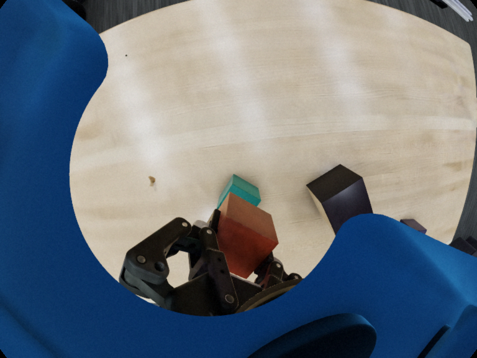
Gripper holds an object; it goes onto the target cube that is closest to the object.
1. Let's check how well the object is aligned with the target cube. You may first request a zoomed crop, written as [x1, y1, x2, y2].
[190, 160, 320, 290]
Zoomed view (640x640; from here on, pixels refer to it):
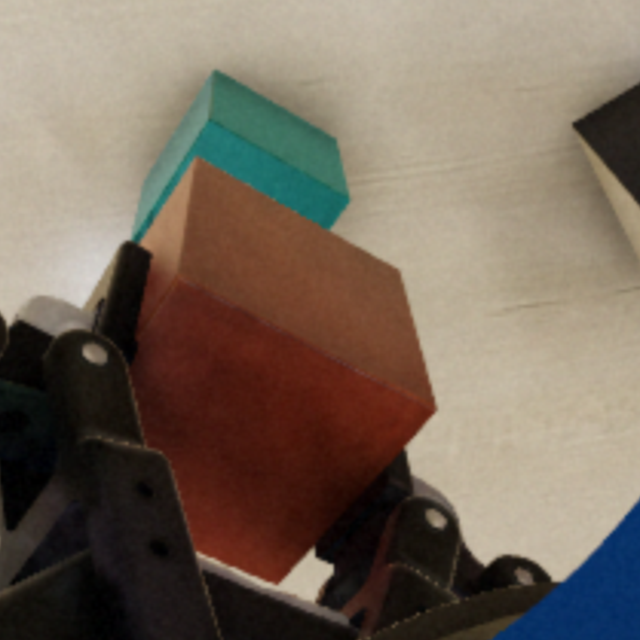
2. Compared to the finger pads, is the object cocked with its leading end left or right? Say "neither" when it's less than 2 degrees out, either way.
neither
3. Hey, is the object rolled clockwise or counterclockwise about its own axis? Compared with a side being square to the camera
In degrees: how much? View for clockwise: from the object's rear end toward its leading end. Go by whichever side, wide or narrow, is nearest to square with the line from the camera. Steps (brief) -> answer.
Across its leading end, its midline runs from (135, 248) to (335, 354)
Square to the camera, that would run from (120, 298) to (354, 308)
So it's rolled about 29° clockwise
So: clockwise, 29 degrees
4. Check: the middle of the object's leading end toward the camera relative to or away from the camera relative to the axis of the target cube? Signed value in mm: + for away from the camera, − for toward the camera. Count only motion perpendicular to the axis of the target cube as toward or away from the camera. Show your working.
Leading end at (237, 304), target cube at (238, 225)
Gap along the axis ≈ 58.9 mm
Pushed straight on, it lands at (241, 190)
Its miss has a component of 34.9 px toward the camera
Scale that way ≈ 3.36 px/mm
Offset = 34.9 / 3.36 = 10.4 mm
So: -10.4
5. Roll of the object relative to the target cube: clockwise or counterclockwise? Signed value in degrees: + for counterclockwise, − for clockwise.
0
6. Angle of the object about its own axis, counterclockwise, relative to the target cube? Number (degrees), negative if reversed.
0
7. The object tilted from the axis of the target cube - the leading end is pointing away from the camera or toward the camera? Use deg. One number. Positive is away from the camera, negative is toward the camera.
0
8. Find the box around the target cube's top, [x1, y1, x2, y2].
[126, 118, 353, 321]
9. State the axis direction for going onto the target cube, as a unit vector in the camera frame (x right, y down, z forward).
[0.01, -0.32, 0.95]
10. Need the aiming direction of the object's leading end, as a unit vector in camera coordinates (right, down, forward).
[0.02, -0.32, 0.95]
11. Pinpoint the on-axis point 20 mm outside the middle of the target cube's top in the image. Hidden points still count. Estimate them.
(237, 260)
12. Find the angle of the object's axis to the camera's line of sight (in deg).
31 degrees
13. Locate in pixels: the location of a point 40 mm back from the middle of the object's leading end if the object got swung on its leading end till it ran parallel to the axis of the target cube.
(234, 418)
